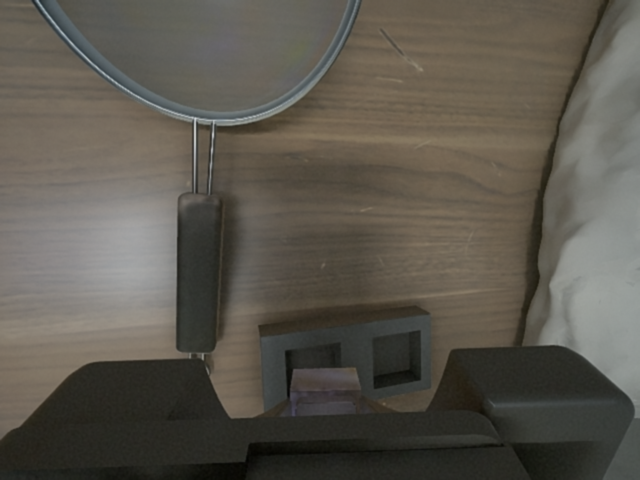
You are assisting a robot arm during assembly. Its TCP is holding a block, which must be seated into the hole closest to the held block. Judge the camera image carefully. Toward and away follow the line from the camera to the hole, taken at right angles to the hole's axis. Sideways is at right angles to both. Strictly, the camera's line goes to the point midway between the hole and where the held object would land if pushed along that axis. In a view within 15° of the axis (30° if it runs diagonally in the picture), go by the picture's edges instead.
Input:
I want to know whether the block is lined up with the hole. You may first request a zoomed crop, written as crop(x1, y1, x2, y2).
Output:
crop(250, 290, 400, 440)
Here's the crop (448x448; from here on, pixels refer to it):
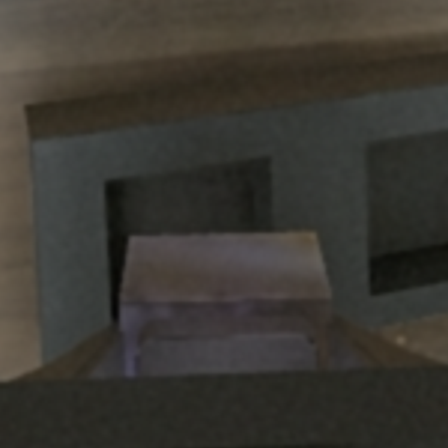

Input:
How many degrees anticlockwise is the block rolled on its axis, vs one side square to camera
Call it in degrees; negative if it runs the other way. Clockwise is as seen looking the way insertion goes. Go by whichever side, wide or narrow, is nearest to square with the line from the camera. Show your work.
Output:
Across its leading end, its midline runs from [131, 323] to [316, 319]
Square to the camera, that would run from [131, 325] to [316, 317]
So it's rolled about 1° clockwise
=> -1

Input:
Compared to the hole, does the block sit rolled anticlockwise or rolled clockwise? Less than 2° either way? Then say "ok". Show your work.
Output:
Across its leading end, its midline runs from [131, 323] to [316, 319]
Matched to the hole, that would run from [131, 325] to [316, 317]
So it's rolled about 1° clockwise
=> ok

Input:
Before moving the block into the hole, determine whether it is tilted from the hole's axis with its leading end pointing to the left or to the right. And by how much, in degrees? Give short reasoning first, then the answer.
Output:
Leading end at [224, 321]
10 mm back along its center line: [225, 359]
If it were straight, that would be at [240, 357]
The difference has a component of 14.5 px to the left
At about 6.38 px/mm, that's 14.5 / 6.38 = 2.3 mm
Its tail end leans asin(2.3 / 10) = 13° that way, so its leading end points to the right
=> 13° right

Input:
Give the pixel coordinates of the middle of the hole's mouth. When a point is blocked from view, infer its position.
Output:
[192, 249]

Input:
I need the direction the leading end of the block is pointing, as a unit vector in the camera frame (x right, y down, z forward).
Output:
[-0.01, -0.10, 1.00]

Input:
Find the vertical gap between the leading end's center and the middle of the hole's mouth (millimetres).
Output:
23.9

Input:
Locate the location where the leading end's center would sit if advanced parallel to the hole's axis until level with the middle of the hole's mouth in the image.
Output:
[192, 251]

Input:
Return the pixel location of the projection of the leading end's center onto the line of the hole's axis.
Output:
[224, 319]
